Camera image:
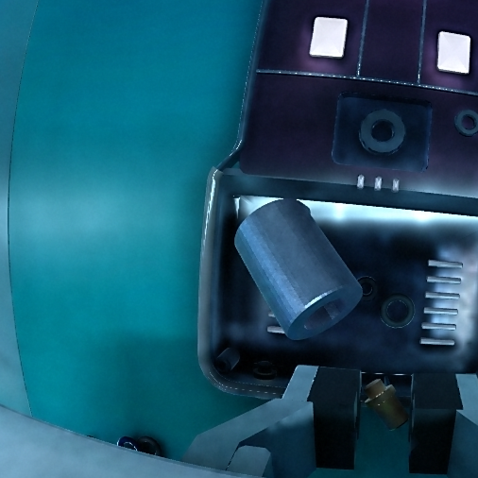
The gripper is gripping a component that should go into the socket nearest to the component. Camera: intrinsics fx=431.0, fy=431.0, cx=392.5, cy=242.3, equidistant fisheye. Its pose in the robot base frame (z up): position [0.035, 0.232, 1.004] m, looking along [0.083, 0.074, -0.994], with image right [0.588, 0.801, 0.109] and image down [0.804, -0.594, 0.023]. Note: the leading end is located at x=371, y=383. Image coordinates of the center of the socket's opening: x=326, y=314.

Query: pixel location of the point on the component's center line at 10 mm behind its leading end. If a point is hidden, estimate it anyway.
x=394, y=417

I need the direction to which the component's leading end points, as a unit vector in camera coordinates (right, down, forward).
[-0.55, -0.82, 0.15]

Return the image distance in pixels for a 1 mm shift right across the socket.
4.1

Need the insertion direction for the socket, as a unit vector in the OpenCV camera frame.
[-0.57, -0.73, 0.37]

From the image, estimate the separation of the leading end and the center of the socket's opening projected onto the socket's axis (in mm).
20 mm

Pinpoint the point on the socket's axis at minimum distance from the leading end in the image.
x=371, y=381

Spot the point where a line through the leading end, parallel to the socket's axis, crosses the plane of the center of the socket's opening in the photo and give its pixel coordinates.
x=325, y=316

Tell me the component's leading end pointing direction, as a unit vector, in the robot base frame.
[-0.97, 0.05, -0.23]

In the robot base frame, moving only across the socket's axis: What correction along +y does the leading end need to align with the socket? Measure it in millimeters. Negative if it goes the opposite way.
1

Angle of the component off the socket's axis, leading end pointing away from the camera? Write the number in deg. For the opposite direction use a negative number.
-14

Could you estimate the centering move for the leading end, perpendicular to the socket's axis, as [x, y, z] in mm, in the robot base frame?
[-0.7, 0.6, 1.4]

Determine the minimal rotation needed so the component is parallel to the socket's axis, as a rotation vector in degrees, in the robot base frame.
[-1, -13, 3]

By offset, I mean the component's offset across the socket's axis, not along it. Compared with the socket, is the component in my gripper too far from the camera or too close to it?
It's too far from the camera.

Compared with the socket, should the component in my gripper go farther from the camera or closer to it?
It should go closer to the camera.
